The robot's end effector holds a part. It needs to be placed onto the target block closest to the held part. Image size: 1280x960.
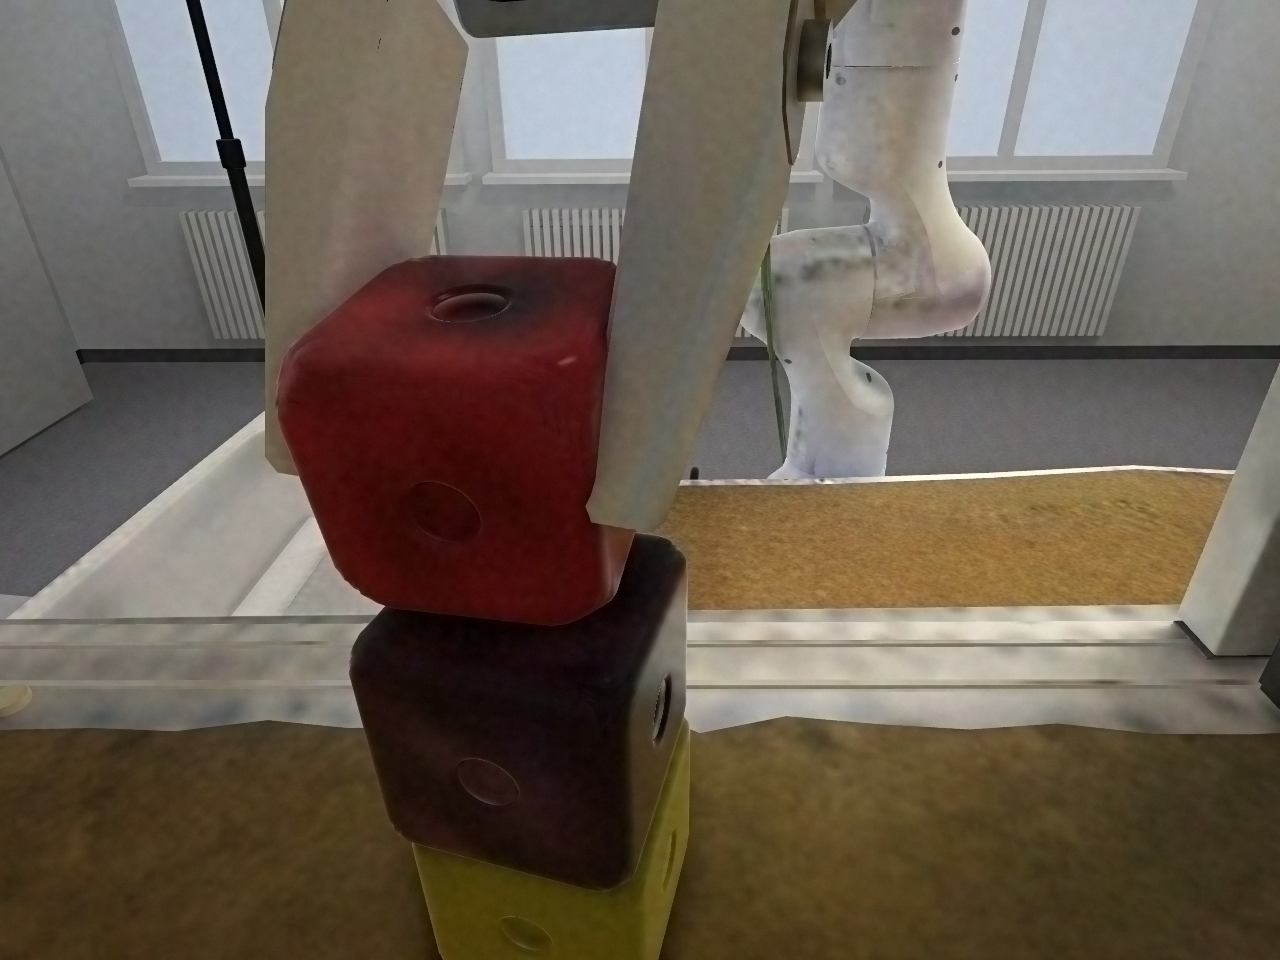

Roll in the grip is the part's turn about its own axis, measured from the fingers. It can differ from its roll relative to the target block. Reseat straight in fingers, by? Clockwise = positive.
+5.9°
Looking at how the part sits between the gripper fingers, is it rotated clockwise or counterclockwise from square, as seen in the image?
Counterclockwise
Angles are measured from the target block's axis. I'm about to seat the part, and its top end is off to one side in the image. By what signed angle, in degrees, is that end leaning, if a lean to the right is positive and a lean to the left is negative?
-4.0°
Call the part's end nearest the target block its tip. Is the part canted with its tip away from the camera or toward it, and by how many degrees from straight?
Tip away from the camera, 6.2°
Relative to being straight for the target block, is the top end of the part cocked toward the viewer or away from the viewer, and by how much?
Toward the viewer, 6.2°
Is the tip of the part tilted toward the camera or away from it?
away
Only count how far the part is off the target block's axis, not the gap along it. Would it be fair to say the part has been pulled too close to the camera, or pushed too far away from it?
pushed
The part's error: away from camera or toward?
Away from the camera.
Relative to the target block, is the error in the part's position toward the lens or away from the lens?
Away from the lens
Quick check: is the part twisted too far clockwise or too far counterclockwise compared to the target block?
counterclockwise
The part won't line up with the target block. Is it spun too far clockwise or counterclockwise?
It's spun 4.5° too far counterclockwise.
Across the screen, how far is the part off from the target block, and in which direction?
1.4 mm to the left
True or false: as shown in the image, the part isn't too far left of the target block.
False
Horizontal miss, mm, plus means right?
-1.4 mm
